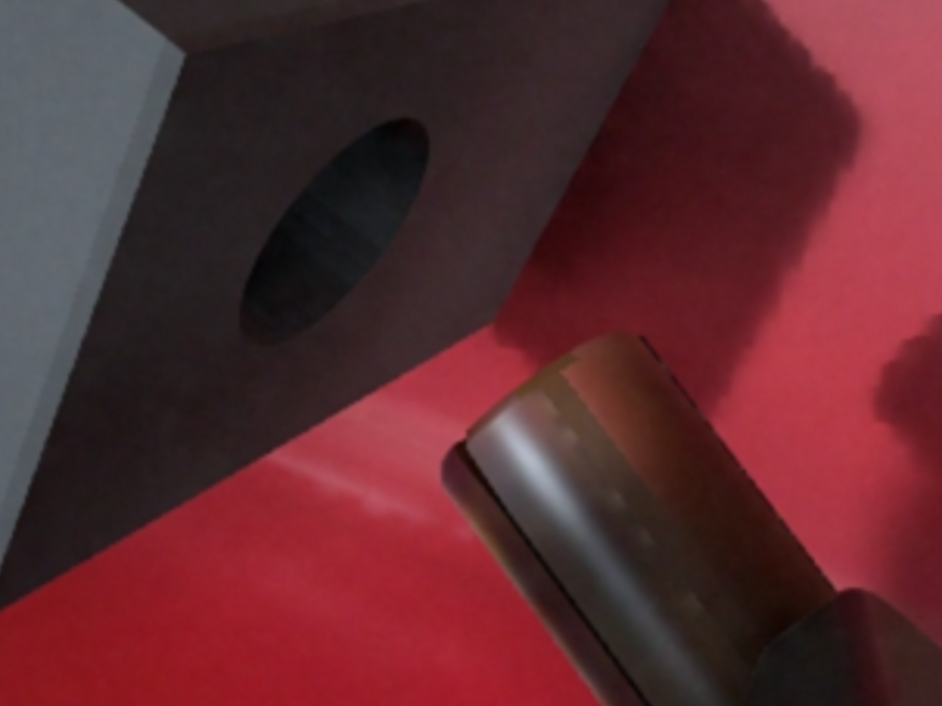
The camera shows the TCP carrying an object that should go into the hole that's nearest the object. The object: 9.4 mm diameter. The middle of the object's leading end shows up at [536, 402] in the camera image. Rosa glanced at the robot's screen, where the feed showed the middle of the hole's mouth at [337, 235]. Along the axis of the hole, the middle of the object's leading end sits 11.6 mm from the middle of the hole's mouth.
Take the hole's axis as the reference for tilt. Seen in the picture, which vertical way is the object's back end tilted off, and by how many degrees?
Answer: Down, 15°
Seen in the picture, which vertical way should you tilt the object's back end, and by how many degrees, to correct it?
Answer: Up, 15°
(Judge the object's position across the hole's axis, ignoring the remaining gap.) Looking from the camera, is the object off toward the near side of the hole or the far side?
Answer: Near side
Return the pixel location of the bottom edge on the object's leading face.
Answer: [436, 477]
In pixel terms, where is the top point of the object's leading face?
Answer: [636, 326]
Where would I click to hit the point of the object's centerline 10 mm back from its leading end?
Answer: [696, 617]
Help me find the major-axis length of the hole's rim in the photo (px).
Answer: 279
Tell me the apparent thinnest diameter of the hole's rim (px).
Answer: 102
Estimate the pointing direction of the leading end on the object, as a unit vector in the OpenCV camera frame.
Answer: [-0.60, -0.79, 0.12]
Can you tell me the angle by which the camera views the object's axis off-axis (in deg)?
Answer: 79
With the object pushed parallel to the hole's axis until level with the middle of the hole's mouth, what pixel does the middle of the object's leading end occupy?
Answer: [303, 219]
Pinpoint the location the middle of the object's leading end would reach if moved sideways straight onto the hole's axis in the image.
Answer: [556, 406]
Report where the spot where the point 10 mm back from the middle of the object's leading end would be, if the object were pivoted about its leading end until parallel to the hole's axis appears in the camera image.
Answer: [746, 567]
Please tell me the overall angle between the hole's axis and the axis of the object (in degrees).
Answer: 15
